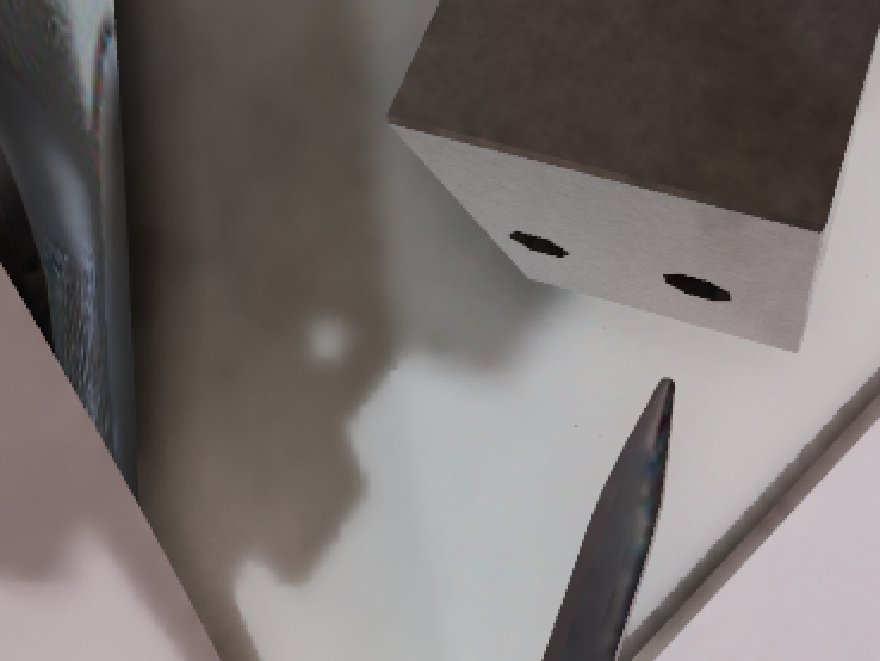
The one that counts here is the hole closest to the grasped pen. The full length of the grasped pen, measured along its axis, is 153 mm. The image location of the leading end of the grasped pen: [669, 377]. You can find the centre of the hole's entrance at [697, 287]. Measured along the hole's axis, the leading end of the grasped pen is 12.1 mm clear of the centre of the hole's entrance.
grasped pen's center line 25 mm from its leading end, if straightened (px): [598, 604]
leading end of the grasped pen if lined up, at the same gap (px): [668, 381]
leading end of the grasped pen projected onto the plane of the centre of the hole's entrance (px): [699, 280]
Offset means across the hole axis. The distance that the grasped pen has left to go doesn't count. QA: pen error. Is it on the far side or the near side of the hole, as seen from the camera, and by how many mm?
Near side, 4 mm
